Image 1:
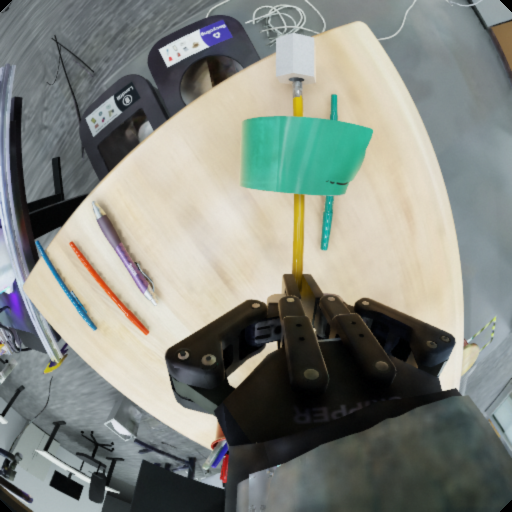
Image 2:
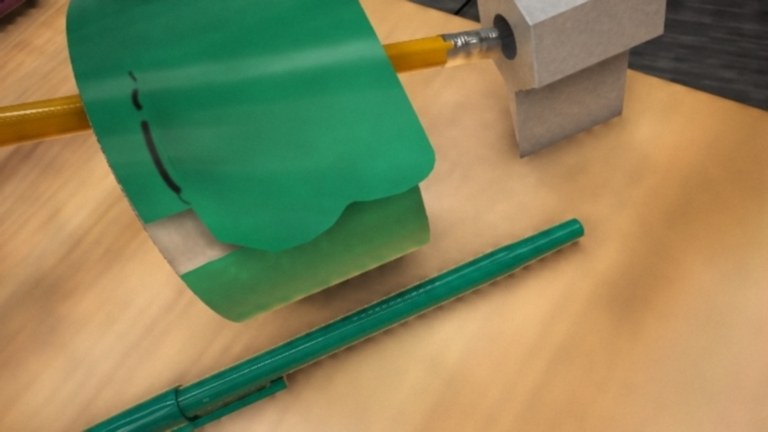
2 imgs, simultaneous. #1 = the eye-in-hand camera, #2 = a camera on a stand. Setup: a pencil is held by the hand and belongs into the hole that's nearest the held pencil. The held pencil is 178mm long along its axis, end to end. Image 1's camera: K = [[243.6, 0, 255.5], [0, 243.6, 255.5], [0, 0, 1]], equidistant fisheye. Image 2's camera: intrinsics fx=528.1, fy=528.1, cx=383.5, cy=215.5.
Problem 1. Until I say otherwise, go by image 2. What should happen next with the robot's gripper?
Swing the pencil's rear end 11.3° down in the image and 12.4° away from the camera, pivoting on its leading end. Then slide it straight in.
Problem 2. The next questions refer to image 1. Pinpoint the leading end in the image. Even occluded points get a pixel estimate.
(297, 83)
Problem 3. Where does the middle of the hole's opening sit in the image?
(296, 79)
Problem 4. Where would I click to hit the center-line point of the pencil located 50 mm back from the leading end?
(299, 140)
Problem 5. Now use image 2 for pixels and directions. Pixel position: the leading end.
(493, 43)
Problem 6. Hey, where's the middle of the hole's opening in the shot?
(504, 37)
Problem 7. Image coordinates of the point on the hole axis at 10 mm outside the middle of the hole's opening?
(469, 52)
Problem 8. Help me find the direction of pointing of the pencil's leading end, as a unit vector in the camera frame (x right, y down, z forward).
[0.92, -0.25, 0.30]
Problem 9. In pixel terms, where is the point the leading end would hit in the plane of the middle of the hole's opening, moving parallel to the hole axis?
(505, 37)
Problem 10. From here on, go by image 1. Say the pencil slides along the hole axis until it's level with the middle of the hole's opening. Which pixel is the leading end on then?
(297, 79)
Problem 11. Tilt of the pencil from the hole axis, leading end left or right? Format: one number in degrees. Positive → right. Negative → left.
-2.7
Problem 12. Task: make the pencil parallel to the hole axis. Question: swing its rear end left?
yes
